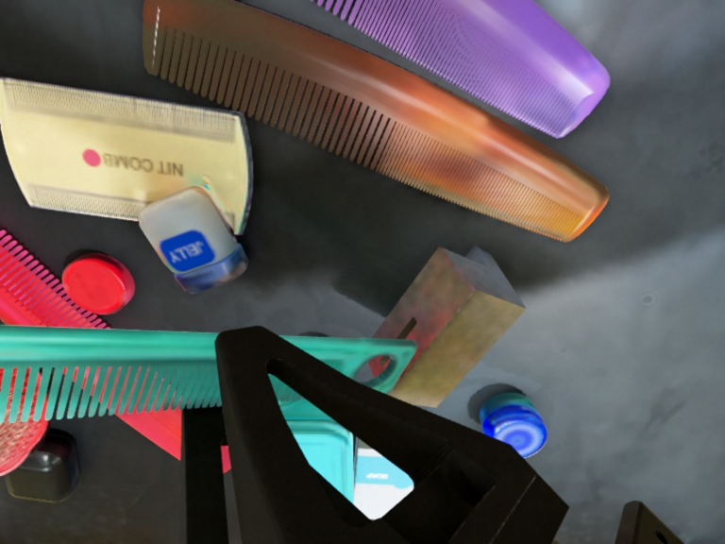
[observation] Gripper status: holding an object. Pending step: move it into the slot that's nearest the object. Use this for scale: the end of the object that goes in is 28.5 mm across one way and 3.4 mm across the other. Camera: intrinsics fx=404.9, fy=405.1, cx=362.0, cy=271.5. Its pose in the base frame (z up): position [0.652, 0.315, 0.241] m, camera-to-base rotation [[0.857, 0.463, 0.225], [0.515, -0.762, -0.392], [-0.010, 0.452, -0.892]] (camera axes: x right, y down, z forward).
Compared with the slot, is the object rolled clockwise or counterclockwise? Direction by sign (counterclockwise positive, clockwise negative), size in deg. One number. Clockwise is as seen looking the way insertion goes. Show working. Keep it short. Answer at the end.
Across its leading end, its midline runs from (386, 392) to (418, 342)
Matched to the slot, that would run from (385, 390) to (420, 344)
So it's rolled about 5° counterclockwise
=> +5
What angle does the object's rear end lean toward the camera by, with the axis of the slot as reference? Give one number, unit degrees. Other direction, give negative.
+6
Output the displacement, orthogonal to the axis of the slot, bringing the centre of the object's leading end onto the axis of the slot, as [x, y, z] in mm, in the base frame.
[-7.4, -3.6, -19.2]
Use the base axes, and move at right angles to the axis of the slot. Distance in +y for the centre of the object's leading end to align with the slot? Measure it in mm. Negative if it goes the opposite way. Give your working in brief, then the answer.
Move down in the image ≈ -10.3 mm, along [0.23, -0.77, 0.60]
Move away from the camera ≈ 18.1 mm, along [-0.28, -0.64, -0.72]
y: -10.3 × -0.77 + 18.1 × -0.64 = -3.7 mm
=> -3.7
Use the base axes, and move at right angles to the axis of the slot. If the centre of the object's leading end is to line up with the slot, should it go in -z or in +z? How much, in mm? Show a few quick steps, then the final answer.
Move down in the image ≈ -10.3 mm, along [0.23, -0.77, 0.60]
Move away from the camera ≈ 18.1 mm, along [-0.28, -0.64, -0.72]
z: -10.3 × 0.6 + 18.1 × -0.72 = -19.2 mm
=> -z, 19.2 mm
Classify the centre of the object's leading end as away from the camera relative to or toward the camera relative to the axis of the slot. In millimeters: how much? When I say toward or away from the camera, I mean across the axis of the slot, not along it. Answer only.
toward, 18.1 mm
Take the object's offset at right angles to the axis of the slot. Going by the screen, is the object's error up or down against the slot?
The error is down on the screen.
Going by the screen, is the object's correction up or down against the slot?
The correction is up on the screen.
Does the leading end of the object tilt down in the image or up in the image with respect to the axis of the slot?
up
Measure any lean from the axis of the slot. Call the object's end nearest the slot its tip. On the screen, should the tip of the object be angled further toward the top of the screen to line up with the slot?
No
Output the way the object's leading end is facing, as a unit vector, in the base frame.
[0.86, 0.05, -0.51]
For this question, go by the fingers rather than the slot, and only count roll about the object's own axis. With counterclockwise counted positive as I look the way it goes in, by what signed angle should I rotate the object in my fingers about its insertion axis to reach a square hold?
-6°
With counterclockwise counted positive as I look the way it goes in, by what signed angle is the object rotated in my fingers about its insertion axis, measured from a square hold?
6°
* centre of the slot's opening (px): (397, 342)
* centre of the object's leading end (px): (402, 368)
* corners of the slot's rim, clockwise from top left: (413, 316), (417, 322), (382, 367), (378, 360)
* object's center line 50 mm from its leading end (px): (294, 371)
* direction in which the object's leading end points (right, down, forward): [0.77, 0.13, 0.63]
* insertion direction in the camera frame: [0.80, 0.27, 0.53]
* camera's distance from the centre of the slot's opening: 19.0 cm
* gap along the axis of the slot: 10.0 mm
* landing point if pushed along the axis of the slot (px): (420, 371)
